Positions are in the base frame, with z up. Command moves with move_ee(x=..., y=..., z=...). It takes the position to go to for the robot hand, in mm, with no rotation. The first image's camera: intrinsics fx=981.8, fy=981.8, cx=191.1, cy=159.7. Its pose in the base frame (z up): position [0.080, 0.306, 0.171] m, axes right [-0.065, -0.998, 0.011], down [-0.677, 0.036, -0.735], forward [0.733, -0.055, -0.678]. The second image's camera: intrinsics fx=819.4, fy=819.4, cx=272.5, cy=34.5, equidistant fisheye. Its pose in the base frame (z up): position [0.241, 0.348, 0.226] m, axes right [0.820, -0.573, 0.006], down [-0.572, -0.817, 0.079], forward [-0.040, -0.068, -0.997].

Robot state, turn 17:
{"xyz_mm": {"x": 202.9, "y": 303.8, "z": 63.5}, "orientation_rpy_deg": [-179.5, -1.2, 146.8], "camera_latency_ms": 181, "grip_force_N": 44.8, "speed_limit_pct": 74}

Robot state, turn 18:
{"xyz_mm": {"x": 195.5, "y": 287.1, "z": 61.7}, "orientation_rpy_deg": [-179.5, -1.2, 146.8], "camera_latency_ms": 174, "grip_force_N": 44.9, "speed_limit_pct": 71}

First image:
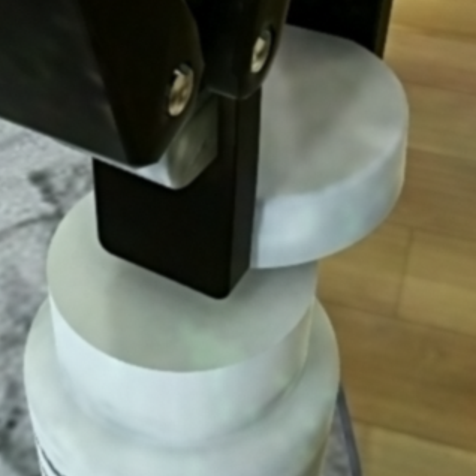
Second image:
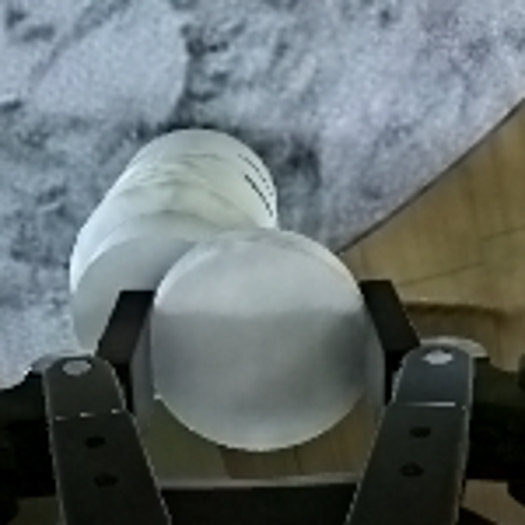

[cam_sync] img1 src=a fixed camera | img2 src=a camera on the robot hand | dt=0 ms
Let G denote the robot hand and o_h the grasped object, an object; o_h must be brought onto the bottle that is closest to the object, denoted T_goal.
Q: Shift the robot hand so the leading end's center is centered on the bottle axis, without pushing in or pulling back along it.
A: move_ee(x=178.5, y=299.9, z=61.7)
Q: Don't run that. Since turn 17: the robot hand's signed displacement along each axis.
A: {"x": -7.4, "y": -16.7, "z": -1.8}
